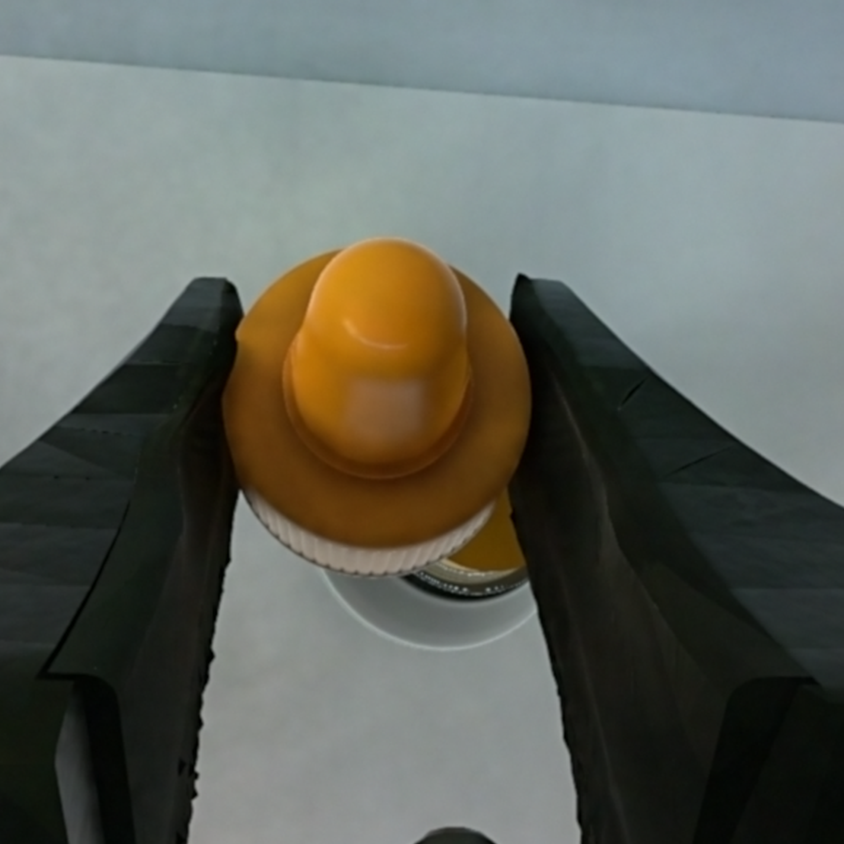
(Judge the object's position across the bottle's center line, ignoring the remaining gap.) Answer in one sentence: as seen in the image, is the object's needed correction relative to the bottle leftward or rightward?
Its needed correction is rightward.
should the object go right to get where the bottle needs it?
yes
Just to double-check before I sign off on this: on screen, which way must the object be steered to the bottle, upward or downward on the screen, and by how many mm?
Downward, 3 mm
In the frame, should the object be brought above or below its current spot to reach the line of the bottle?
Below
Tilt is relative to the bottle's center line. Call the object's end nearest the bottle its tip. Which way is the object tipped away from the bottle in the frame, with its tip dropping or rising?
dropping
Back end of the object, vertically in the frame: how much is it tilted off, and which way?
5°, up
